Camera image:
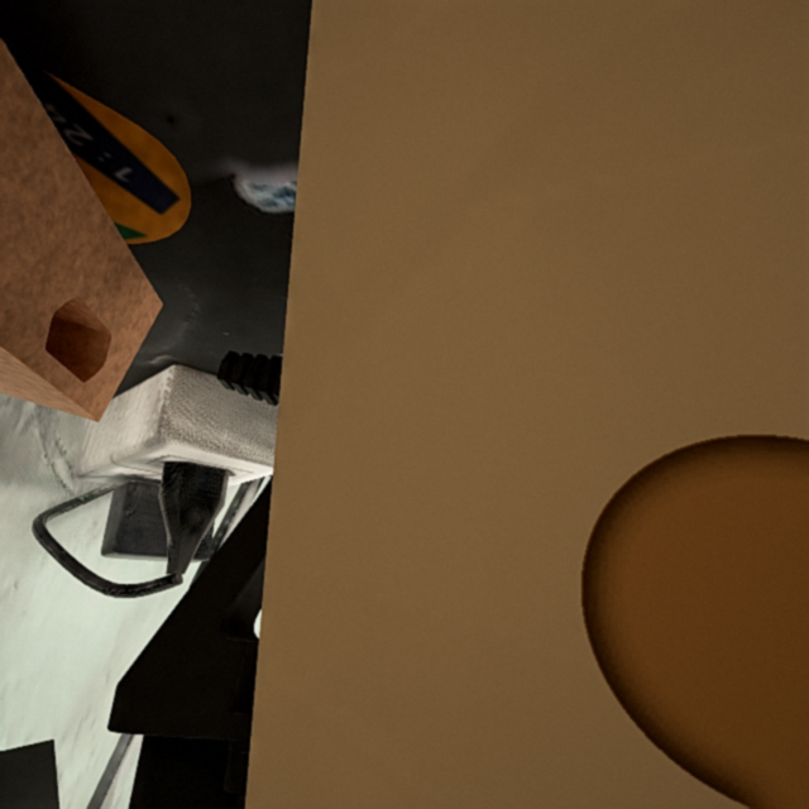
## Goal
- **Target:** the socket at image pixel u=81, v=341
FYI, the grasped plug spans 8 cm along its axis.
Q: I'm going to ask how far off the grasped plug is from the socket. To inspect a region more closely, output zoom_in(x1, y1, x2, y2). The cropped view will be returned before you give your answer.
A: zoom_in(0, 60, 410, 470)
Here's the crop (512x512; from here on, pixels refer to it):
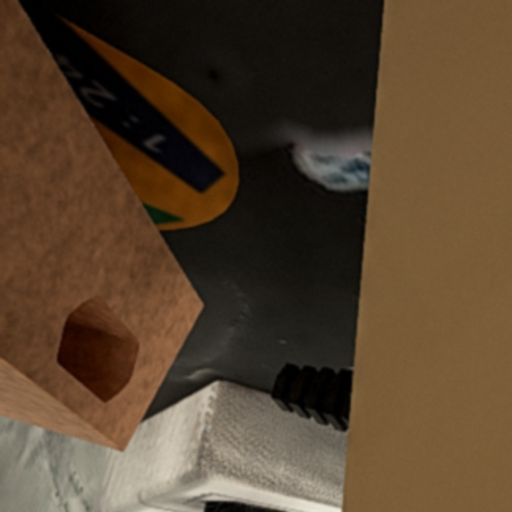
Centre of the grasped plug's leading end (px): (285, 387)
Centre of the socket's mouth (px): (101, 351)
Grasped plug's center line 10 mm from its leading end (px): (324, 396)
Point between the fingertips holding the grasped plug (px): (474, 430)
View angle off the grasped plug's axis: 60 degrees
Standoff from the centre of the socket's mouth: 29.6 mm
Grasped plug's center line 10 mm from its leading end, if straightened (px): (326, 399)
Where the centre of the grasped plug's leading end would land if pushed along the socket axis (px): (162, 350)
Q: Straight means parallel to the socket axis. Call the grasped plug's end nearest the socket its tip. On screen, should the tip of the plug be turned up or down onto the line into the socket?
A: up
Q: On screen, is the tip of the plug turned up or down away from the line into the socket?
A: down
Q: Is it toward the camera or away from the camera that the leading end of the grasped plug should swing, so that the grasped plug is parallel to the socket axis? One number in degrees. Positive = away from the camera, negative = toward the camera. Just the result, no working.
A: -10
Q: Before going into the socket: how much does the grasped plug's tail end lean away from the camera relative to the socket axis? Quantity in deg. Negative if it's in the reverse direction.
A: -10
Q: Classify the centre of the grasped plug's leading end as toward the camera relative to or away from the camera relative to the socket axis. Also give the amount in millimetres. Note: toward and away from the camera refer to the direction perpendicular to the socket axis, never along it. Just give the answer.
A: Away, 20.7 mm
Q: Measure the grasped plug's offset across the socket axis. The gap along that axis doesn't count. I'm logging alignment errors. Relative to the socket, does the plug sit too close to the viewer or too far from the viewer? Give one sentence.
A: It sits too far from the viewer.
